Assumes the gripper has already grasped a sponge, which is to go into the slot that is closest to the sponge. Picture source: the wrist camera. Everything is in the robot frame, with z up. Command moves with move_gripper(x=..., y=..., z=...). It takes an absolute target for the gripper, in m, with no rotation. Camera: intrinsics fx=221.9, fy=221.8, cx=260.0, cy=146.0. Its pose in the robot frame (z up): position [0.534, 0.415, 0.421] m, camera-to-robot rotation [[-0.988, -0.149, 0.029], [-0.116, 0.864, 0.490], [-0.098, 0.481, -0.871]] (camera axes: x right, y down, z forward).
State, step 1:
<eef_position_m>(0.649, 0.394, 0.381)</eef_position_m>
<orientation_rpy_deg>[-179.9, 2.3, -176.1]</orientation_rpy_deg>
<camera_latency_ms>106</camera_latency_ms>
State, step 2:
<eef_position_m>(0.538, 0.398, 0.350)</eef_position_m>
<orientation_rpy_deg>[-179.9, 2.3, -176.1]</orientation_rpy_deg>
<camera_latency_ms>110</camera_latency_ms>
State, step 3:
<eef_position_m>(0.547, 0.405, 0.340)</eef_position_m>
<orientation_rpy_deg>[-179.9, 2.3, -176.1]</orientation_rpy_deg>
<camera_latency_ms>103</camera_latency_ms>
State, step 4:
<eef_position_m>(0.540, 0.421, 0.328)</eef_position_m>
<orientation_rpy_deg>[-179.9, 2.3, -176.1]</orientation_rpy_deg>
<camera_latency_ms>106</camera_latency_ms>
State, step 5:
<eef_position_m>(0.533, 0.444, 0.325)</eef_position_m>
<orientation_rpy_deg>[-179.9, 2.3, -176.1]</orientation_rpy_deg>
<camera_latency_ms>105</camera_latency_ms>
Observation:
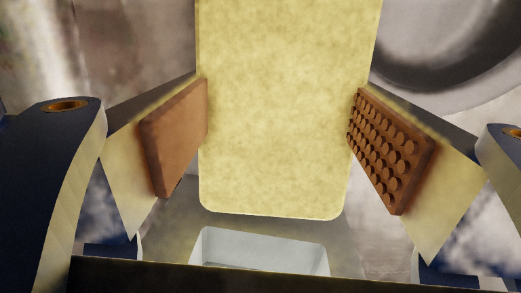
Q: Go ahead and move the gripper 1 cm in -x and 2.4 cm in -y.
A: move_gripper(x=0.523, y=0.420, z=0.325)

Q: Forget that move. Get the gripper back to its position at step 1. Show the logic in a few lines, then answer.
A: Now at (0.533, 0.444, 0.325)
Move by (0.116, -0.050, 0.056)
x: 0.533 + 0.116 = 0.649
y: 0.444 - 0.050 = 0.394
z: 0.325 + 0.056 = 0.381
So: move_gripper(x=0.649, y=0.394, z=0.381)

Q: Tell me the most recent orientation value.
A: [-179.9, 2.3, -176.1]

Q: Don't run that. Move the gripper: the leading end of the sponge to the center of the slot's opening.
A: move_gripper(x=0.533, y=0.465, z=0.337)
